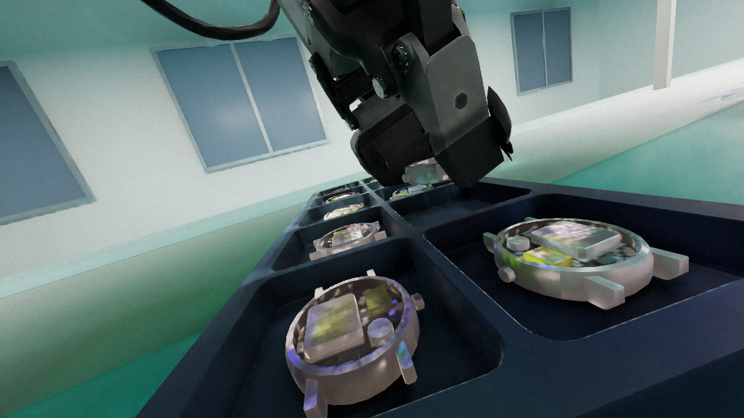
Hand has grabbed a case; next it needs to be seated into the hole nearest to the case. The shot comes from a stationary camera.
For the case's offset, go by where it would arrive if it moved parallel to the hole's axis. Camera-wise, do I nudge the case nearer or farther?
farther

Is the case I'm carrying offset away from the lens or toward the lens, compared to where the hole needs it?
It's offset toward the lens.

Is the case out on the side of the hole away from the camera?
No
